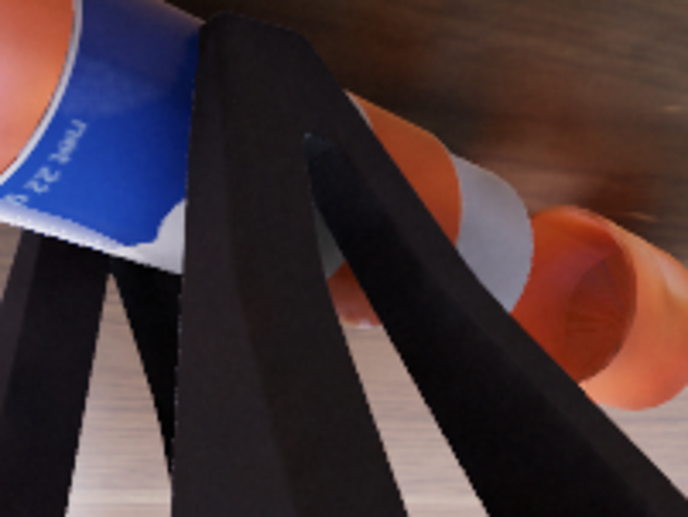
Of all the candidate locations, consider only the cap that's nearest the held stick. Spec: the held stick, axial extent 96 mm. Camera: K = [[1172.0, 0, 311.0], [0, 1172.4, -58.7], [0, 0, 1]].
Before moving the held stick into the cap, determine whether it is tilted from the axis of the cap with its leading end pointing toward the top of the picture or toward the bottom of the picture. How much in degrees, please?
up, 1 deg
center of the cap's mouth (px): (555, 293)
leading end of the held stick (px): (459, 253)
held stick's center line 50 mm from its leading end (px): (202, 152)
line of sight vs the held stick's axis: 38 deg
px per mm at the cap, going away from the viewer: 5.8
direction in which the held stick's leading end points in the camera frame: [0.66, 0.40, 0.63]
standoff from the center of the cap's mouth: 23.1 mm
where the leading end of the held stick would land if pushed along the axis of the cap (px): (545, 289)
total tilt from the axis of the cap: 1 deg
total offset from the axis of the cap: 1.8 mm
